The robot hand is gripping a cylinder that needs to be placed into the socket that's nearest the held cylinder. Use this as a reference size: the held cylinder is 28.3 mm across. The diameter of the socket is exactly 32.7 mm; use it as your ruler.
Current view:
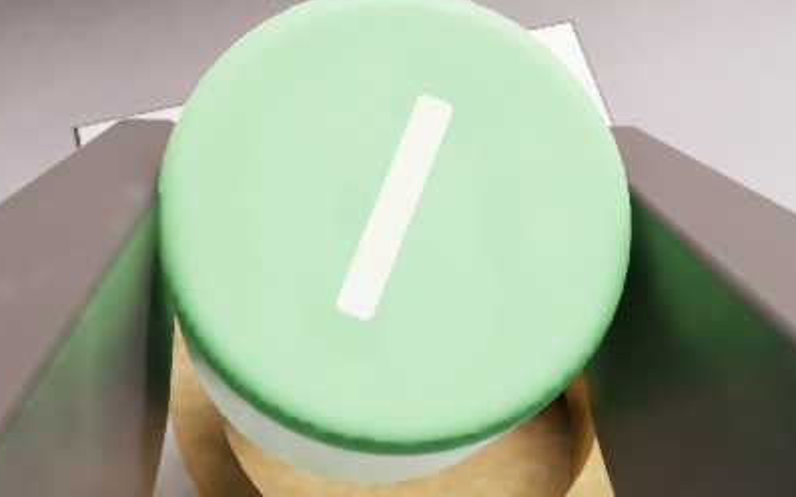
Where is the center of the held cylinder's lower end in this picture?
[365, 289]
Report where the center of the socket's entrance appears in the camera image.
[409, 364]
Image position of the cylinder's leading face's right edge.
[551, 322]
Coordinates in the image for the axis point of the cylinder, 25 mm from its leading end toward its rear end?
[391, 217]
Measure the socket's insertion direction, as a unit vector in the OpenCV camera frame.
[-0.01, 0.54, 0.84]
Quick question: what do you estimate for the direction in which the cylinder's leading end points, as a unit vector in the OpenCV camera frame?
[-0.02, 0.34, 0.94]
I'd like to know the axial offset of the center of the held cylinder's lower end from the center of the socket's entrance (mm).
15 mm
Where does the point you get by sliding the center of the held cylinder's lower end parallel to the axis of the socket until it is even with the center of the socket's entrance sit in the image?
[357, 361]
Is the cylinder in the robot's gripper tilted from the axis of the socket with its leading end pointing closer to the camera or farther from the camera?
Farther
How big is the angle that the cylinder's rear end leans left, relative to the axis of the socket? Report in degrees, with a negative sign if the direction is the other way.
-3
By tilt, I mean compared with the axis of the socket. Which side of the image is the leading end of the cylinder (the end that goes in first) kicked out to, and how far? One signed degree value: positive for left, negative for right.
3°
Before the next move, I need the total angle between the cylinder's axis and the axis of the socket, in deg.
13°
